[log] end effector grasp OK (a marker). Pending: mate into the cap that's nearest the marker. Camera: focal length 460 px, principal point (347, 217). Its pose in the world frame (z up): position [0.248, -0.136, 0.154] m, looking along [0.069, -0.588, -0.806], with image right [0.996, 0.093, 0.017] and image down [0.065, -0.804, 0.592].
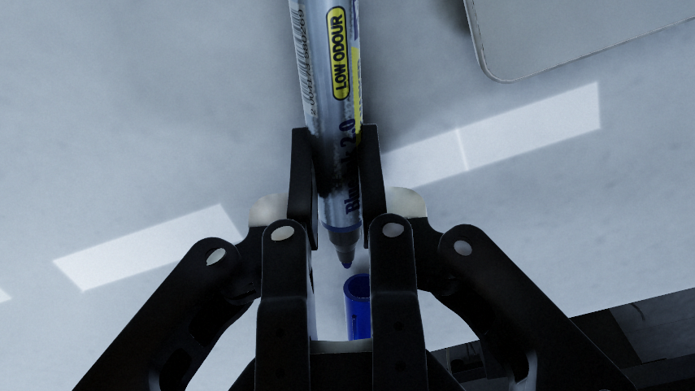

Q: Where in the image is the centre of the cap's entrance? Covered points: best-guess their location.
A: (363, 286)
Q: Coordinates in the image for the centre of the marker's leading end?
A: (347, 267)
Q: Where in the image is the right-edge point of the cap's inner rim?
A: (378, 286)
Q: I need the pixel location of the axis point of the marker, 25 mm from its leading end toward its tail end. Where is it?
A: (343, 227)
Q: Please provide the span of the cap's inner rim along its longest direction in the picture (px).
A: 31
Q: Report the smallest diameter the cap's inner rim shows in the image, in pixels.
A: 22
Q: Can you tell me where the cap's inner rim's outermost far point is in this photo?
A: (362, 276)
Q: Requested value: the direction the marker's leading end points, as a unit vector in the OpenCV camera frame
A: [0.06, 0.72, 0.69]
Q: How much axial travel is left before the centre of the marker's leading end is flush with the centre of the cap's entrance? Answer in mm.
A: 9.3 mm
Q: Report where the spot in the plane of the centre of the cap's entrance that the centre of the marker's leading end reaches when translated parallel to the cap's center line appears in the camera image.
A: (348, 283)
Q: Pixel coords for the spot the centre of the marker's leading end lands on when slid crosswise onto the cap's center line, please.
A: (362, 271)
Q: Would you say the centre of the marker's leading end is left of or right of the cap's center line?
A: Left
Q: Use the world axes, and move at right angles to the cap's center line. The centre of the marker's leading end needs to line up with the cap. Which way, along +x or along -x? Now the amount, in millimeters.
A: 6.5 mm +x
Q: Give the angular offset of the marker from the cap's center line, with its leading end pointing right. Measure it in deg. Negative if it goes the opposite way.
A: 1
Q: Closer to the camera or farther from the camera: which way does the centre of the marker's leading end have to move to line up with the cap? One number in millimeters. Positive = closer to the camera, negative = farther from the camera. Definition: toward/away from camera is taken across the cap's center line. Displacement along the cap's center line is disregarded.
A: 2.5
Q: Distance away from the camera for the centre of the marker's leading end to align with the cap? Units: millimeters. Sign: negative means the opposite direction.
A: -2.5
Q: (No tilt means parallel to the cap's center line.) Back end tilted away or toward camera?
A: toward
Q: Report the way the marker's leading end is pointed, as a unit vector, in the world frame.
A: [0.15, -0.98, -0.13]
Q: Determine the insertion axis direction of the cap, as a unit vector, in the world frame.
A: [0.14, -0.99, 0.00]
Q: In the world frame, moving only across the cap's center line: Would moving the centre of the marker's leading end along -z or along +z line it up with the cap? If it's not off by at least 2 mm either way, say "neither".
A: +z
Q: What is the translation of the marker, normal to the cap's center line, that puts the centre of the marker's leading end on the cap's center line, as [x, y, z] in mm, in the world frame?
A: [6.5, 0.9, 2.5]
